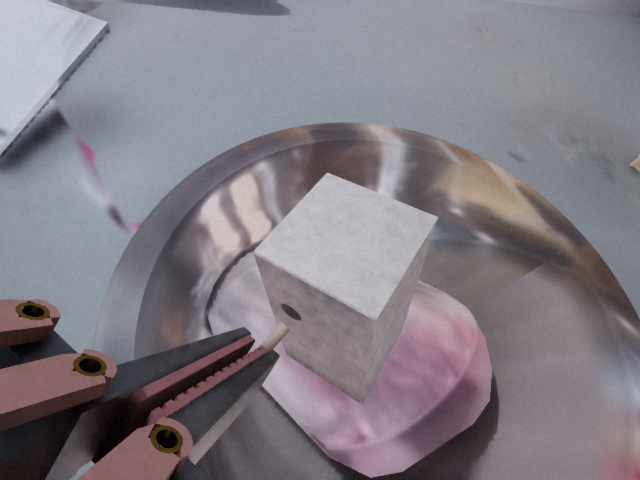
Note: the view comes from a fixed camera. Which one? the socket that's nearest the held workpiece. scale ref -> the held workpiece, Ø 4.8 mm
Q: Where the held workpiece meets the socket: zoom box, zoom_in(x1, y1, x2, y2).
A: zoom_in(240, 260, 340, 360)
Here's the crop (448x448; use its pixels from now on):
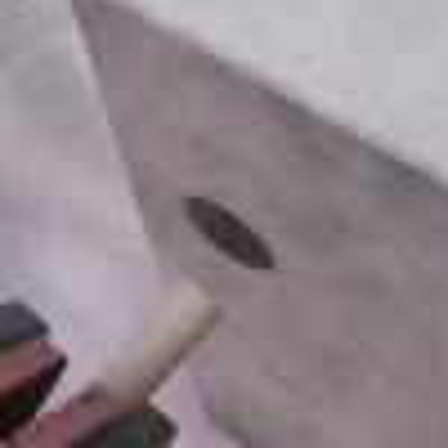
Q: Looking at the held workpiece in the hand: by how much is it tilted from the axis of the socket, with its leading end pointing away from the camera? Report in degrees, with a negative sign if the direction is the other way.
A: -13
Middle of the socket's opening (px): [227, 233]
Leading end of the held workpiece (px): [204, 295]
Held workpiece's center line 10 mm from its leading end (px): [124, 385]
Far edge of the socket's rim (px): [217, 247]
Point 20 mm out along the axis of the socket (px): [84, 420]
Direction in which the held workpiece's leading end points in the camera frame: [0.65, -0.70, 0.28]
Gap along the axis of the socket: 5 mm
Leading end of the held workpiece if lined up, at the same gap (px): [191, 280]
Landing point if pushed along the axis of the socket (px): [239, 249]
